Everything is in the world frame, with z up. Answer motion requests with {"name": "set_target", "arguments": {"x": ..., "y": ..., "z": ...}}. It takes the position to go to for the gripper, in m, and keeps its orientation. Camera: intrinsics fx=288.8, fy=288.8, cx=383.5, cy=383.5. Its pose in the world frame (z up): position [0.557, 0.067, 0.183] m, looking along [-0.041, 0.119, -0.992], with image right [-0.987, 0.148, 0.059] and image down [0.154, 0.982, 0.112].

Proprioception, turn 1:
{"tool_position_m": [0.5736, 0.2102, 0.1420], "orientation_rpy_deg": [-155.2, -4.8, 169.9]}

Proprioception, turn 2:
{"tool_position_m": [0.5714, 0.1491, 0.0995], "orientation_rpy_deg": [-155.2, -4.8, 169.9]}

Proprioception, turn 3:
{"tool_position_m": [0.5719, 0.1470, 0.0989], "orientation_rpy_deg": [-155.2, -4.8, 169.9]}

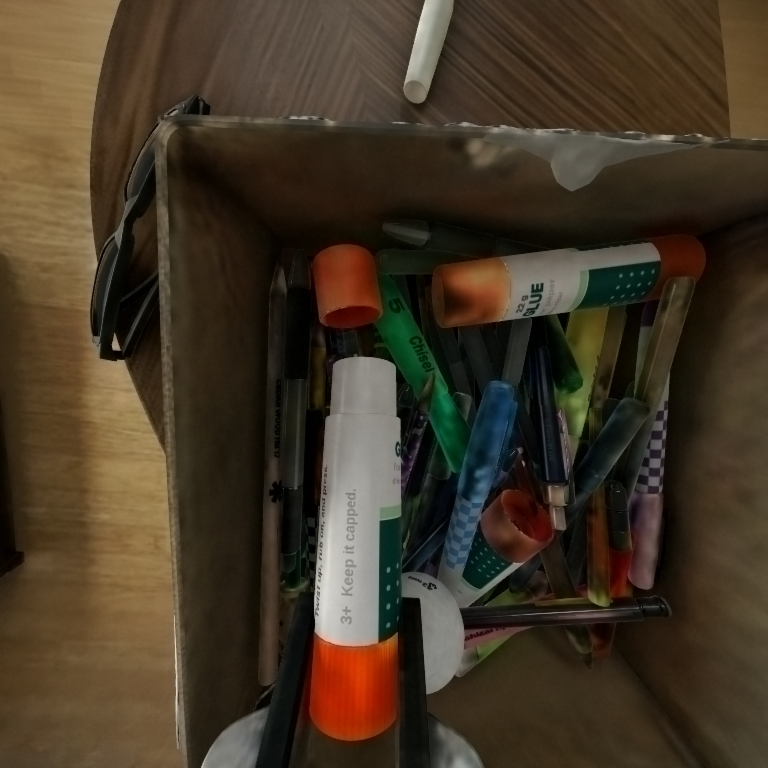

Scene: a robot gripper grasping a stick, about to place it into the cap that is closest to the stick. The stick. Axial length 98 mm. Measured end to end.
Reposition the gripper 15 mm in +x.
{"name": "set_target", "arguments": {"x": 0.5869, "y": 0.1470, "z": 0.0989}}
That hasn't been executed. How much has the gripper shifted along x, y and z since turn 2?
[0.0005, -0.0021, -0.0006]
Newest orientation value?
[-155.2, -4.8, 169.9]
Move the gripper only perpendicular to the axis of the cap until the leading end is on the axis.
{"name": "set_target", "arguments": {"x": 0.5742, "y": 0.1492, "z": 0.0892}}
